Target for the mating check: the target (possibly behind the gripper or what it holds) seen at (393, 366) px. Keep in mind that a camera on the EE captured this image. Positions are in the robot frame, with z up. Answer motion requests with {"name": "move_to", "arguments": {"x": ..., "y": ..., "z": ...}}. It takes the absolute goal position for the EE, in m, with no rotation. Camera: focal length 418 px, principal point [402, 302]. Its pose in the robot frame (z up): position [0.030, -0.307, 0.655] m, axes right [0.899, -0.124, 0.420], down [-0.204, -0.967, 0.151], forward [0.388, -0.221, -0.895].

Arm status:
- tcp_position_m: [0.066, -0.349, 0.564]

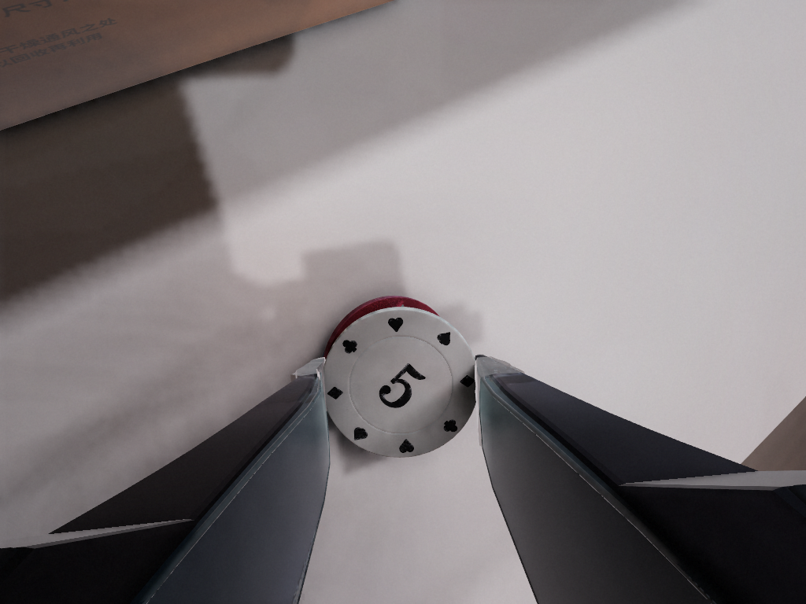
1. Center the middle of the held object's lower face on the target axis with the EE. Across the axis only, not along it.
{"name": "move_to", "arguments": {"x": 0.068, "y": -0.349, "z": 0.564}}
